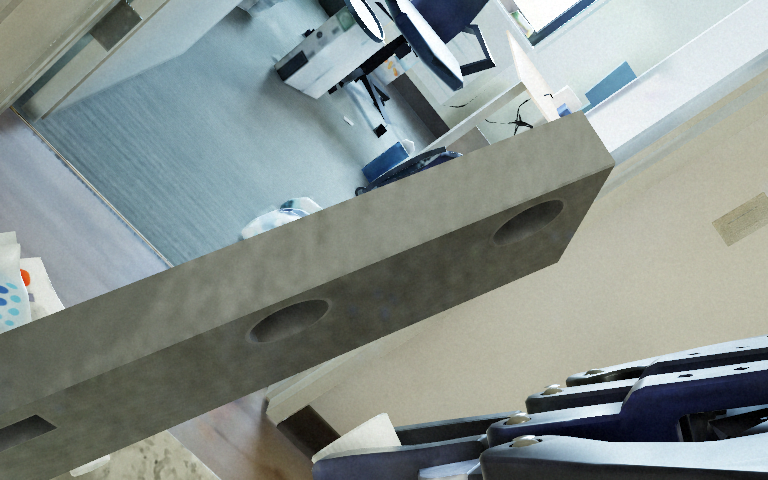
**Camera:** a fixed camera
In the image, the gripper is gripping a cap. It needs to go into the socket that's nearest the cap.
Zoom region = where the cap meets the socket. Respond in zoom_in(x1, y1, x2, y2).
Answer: zoom_in(220, 180, 520, 480)
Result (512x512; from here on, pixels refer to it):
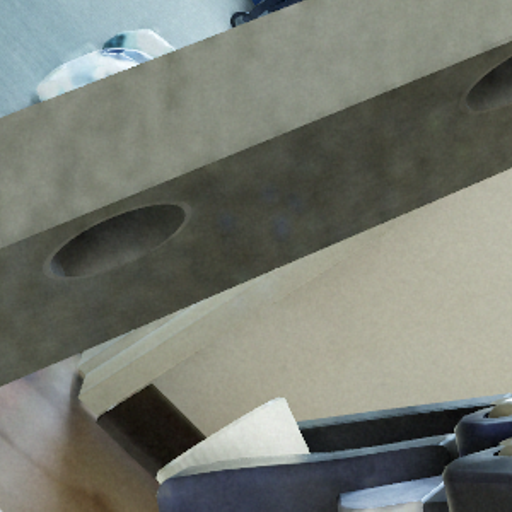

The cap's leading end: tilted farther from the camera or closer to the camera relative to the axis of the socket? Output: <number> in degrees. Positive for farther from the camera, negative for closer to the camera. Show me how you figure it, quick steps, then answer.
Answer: Leading end at [219, 434]
10 mm back along its center line: [259, 503]
If it were straight, that would be at [250, 507]
The difference has a component of 1.4 px farther from the camera
At about 1.03 px/mm, that's 1.4 / 1.03 = 1.4 mm
Its back end leans asin(1.4 / 10) = 8° that way, so its leading end points closer to the camera
Answer: -8

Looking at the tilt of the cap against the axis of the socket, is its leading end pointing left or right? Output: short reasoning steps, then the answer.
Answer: Leading end at [219, 434]
10 mm back along its center line: [259, 503]
If it were straight, that would be at [250, 507]
The difference has a component of 9.6 px right
At about 8.01 px/mm, that's 9.6 / 8.01 = 1.2 mm
Its back end leans asin(1.2 / 10) = 7° that way, so its leading end points left
Answer: left

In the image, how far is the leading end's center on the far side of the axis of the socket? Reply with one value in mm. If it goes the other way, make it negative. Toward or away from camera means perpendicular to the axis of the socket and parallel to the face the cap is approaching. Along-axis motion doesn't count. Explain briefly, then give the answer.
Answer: Leading end at [219, 434], socket at [118, 241]
Gap along the axis ≈ 29.9 mm
Pushed straight in, it lands at [131, 231]
Its miss has a component of 3.8 px closer to the camera
Scale that way ≈ 2.41 px/mm
Offset = 3.8 / 2.41 = 1.6 mm
Answer: -1.6

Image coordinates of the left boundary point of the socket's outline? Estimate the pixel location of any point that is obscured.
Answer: [50, 271]

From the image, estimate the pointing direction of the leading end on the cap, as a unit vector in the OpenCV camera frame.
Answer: [-0.52, -0.83, 0.22]

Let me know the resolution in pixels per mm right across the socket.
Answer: 7.4

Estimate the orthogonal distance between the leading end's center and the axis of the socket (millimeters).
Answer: 2.6 mm
